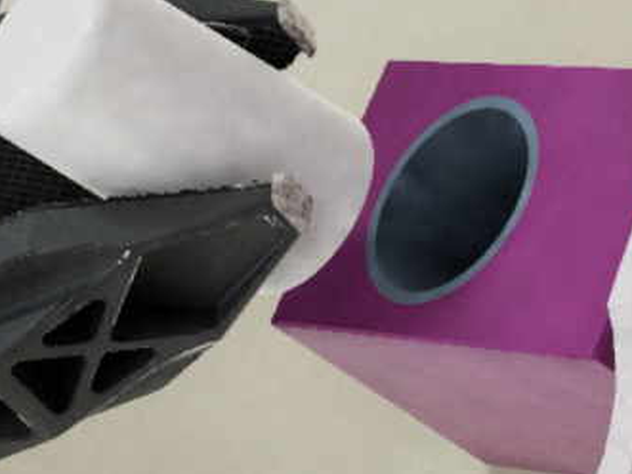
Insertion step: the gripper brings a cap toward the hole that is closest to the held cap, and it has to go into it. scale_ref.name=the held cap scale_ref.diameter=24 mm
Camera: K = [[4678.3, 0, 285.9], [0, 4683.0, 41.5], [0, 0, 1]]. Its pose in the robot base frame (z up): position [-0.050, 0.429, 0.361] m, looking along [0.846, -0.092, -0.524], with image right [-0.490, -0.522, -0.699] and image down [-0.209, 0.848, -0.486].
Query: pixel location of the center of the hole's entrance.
(451, 199)

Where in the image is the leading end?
(306, 205)

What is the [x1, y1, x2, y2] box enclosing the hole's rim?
[375, 107, 528, 292]

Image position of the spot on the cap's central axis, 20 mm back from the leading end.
(181, 128)

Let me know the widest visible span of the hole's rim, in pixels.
208

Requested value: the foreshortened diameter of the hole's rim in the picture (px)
118

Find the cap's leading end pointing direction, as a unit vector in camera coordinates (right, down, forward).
[0.74, 0.47, 0.49]

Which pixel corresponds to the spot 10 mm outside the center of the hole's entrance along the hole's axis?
(394, 160)

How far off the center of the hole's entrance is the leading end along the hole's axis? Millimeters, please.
16 mm

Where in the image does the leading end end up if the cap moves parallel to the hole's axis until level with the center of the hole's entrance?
(400, 268)

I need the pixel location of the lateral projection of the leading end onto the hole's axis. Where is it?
(357, 135)

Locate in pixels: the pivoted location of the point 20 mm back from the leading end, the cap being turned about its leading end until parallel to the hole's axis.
(187, 125)

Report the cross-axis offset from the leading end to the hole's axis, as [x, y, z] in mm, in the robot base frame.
[-1.6, -10.3, 0.0]

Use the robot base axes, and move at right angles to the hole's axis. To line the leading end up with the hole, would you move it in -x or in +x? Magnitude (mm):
2 mm -x

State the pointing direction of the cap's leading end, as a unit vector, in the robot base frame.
[-0.04, -0.03, -1.00]

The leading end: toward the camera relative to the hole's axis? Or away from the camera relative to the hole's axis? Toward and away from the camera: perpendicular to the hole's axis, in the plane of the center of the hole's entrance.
Away

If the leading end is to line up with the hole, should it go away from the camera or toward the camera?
Toward

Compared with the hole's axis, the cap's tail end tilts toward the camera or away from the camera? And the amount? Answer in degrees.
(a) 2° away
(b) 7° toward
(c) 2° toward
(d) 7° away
a

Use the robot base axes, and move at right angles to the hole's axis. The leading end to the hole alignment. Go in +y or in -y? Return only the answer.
-y

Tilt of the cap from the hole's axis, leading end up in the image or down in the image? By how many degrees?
2° up

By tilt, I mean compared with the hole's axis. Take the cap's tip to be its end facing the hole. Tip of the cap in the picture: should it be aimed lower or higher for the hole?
lower
